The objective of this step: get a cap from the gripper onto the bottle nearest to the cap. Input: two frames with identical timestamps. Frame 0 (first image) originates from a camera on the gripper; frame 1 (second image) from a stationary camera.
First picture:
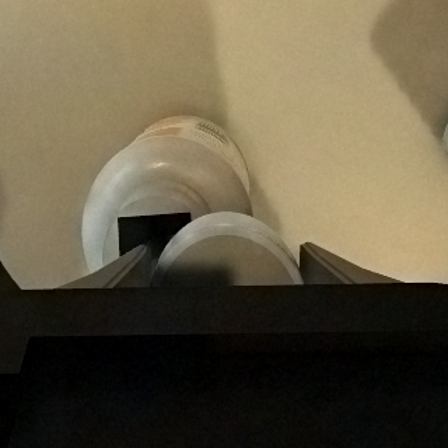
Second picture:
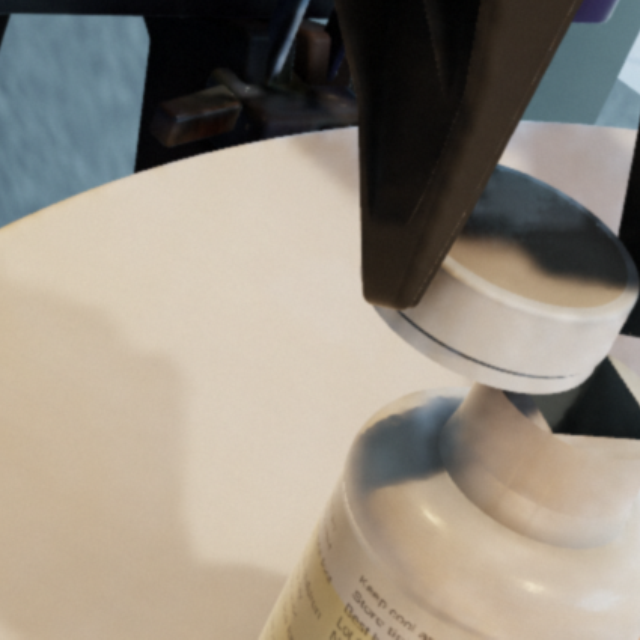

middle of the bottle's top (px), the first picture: [156, 255]
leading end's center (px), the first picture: [227, 290]
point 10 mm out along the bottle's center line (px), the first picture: [151, 268]
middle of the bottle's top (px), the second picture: [581, 392]
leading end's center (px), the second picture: [480, 309]
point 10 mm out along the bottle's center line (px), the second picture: [609, 342]
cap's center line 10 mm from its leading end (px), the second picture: [507, 256]
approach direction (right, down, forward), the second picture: [-0.42, 0.79, 0.45]
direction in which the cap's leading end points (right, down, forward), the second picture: [-0.41, 0.78, 0.47]
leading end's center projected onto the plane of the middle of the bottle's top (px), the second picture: [458, 353]
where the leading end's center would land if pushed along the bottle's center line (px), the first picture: [228, 278]

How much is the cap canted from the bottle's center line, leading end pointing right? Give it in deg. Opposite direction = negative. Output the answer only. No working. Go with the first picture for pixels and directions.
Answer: -1

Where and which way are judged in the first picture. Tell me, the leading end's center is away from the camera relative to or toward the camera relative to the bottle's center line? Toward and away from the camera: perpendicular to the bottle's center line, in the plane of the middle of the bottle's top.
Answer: away

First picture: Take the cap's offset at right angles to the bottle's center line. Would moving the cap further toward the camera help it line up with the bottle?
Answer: Yes

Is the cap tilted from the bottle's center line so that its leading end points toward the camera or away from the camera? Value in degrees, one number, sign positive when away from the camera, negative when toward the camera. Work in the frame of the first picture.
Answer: 1

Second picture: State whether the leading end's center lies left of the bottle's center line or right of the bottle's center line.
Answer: left
